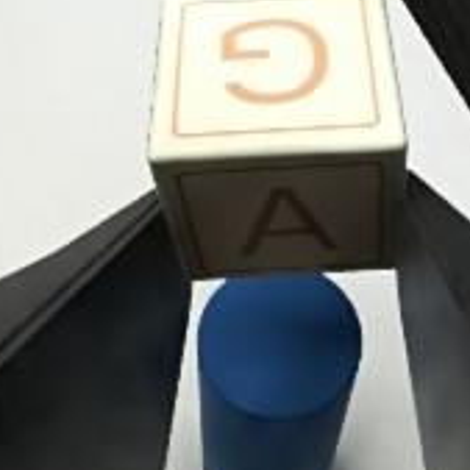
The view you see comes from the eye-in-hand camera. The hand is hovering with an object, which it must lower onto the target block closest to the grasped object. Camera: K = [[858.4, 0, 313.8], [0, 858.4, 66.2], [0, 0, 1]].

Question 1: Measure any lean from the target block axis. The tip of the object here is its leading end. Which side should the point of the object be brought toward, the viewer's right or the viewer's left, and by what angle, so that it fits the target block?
The viewer's left, 5.6°

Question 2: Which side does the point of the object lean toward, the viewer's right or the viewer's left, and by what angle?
The viewer's right, 5.6°

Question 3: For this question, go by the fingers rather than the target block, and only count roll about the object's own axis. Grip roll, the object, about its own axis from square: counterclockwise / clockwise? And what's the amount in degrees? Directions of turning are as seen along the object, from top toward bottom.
Counterclockwise, 2.5°

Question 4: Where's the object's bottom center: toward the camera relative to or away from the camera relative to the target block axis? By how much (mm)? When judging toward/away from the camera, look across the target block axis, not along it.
Away, 6.0 mm

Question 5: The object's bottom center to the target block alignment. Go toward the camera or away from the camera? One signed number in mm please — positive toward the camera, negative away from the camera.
6.0

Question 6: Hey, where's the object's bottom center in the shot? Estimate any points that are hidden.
[290, 194]

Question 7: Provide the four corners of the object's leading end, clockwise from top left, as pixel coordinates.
[191, 126], [380, 115], [402, 272], [184, 286]

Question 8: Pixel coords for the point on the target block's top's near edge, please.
[271, 419]

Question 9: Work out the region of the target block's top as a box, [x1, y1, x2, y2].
[196, 260, 363, 419]

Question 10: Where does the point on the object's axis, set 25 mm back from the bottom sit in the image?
[281, 82]

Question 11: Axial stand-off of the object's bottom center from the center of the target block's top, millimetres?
32.9 mm

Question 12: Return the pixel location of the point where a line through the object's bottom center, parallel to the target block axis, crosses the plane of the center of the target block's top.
[279, 301]
